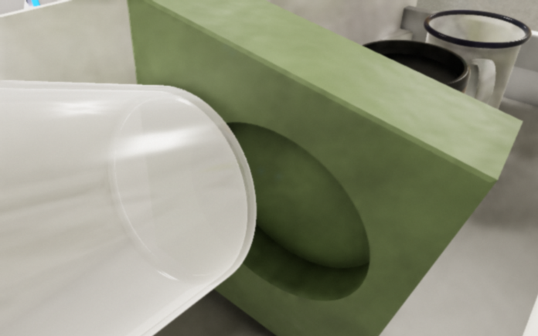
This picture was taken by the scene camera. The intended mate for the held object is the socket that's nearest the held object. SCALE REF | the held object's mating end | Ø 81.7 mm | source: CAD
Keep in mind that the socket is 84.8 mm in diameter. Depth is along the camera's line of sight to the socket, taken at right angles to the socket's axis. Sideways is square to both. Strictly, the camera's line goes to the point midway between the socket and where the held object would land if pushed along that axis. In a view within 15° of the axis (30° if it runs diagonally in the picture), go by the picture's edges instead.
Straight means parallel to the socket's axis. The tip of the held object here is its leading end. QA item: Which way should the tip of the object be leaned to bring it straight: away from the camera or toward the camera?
The tip should be leaned 16° toward the camera.
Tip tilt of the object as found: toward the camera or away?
As found, the tip is tilted 16° away from the camera.
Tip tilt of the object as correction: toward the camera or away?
As correction, the tip should be tilted 16° toward the camera.
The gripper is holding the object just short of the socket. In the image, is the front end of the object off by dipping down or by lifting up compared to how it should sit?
down
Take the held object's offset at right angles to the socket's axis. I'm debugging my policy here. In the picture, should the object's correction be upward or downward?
Downward
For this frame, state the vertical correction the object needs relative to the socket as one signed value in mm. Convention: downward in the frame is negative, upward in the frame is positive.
-33.3 mm
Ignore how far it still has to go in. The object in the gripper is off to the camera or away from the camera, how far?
Away from the camera, 13.7 mm.
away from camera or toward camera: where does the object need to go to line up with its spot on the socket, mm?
toward camera, 13.7 mm
